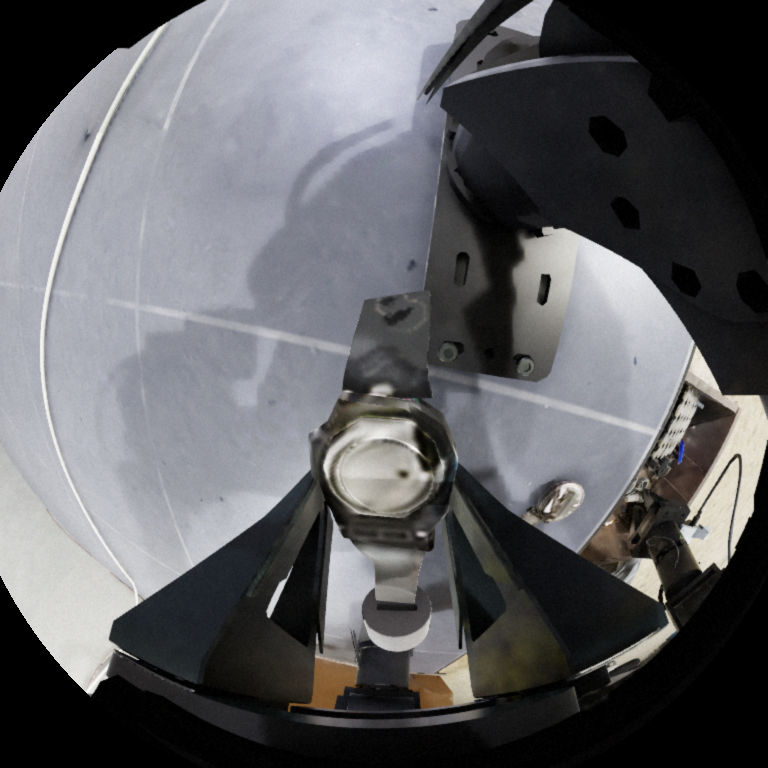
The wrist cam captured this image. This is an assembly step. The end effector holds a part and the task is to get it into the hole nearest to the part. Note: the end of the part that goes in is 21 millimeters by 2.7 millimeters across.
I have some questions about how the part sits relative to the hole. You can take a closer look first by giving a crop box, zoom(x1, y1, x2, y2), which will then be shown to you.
zoom(330, 540, 450, 660)
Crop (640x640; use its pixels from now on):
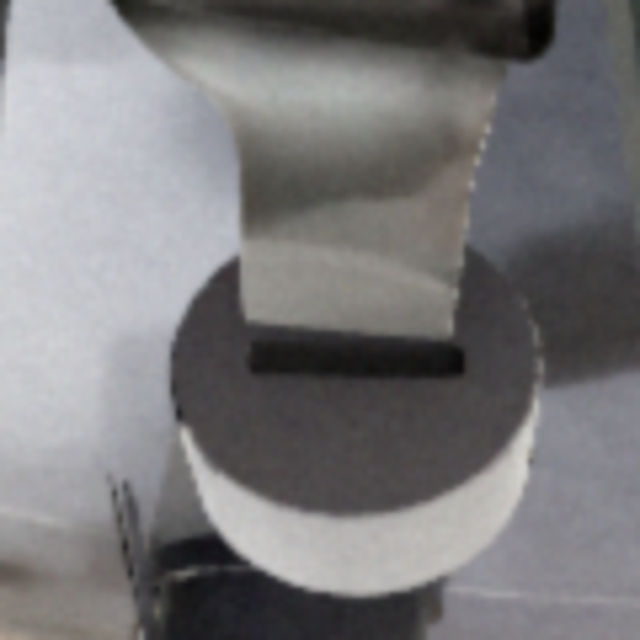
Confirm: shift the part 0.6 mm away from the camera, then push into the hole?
Not yet. That move goes the wrong way. Turn the part 4.0° counterclockwise, as seen from its rear end. Shift the part 0.6 mm towards the camera. Then slide it straight in.
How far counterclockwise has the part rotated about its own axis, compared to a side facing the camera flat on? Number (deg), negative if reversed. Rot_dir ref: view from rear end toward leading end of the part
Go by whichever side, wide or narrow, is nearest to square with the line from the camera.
-9.4
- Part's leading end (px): (348, 325)
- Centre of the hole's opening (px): (354, 359)
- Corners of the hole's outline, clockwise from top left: (247, 340), (464, 342), (464, 376), (243, 373)
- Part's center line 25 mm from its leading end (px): (340, 206)
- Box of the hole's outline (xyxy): [243, 340, 464, 376]
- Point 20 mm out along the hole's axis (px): (348, 273)
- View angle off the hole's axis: 26.3°
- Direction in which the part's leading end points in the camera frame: [0.05, 0.93, 0.35]
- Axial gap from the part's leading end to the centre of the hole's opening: 7.3 mm
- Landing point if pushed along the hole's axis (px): (350, 355)
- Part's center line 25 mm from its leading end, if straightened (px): (339, 204)
